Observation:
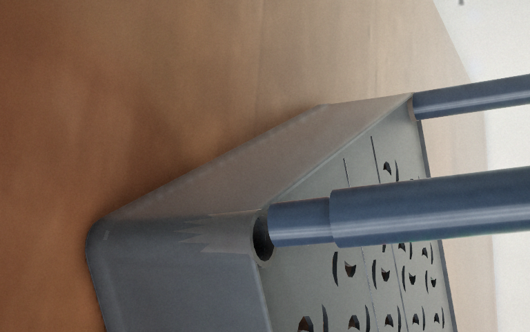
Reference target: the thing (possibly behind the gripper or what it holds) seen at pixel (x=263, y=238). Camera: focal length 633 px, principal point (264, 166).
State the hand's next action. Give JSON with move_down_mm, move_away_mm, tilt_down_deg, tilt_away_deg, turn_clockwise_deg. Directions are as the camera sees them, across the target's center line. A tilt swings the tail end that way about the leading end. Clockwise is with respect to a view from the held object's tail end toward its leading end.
{"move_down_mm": 3.4, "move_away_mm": 0.8, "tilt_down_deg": 2, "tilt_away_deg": -6, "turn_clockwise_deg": 0}
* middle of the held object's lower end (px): (275, 225)
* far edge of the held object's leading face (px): (283, 224)
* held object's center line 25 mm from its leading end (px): (362, 215)
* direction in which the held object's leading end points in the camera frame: [-0.92, 0.13, 0.36]
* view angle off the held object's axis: 69°
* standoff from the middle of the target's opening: 4.5 mm
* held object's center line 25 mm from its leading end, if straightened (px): (360, 218)
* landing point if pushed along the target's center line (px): (261, 226)
